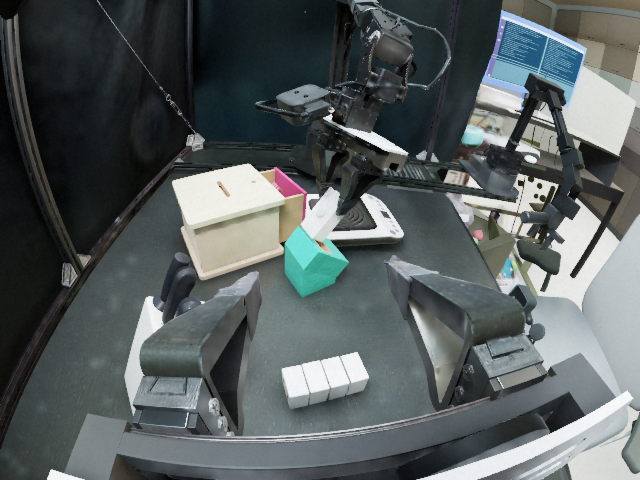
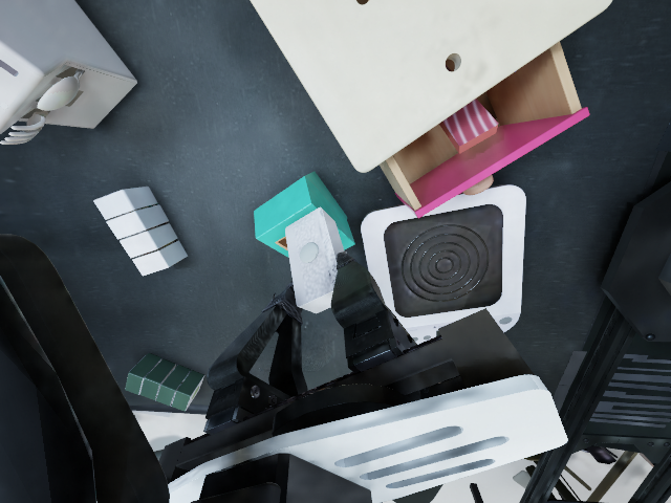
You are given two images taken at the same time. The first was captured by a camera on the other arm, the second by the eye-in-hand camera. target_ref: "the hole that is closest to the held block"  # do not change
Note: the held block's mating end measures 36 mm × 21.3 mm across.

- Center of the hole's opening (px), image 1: [320, 243]
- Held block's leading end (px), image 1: [310, 233]
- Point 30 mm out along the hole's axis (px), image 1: [333, 227]
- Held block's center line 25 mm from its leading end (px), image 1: [321, 220]
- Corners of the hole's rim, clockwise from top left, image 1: [309, 233], [318, 237], [331, 253], [322, 249]
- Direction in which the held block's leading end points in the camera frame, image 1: [-0.62, 0.75, 0.25]
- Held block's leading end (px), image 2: [310, 223]
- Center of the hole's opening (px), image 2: [302, 237]
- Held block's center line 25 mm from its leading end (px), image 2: [315, 247]
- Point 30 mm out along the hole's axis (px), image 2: [307, 266]
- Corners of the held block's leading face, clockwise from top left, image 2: [284, 227], [320, 206], [334, 219], [300, 239]
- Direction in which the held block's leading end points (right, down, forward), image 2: [-0.22, -0.81, 0.55]
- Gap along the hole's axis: 1.5 mm
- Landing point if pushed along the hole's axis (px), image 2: [309, 222]
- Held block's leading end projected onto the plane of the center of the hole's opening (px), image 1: [310, 234]

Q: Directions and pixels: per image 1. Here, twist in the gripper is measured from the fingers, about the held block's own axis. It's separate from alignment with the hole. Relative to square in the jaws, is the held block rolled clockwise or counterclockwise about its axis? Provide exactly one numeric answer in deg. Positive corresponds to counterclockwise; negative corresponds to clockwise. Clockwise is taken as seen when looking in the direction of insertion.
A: 0

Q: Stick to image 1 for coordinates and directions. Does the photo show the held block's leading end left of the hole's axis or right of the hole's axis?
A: Left

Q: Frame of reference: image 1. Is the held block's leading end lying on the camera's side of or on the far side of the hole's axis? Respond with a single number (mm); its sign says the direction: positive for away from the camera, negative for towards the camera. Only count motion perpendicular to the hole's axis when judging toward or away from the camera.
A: 1.9

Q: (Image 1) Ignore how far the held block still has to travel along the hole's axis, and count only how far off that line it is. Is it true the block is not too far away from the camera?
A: No

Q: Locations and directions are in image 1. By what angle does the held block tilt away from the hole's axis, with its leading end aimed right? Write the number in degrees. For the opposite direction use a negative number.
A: -1

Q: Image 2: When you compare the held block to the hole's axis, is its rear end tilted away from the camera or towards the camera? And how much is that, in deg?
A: 1° away

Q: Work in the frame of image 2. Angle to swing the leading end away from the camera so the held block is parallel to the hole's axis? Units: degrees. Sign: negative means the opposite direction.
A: 1
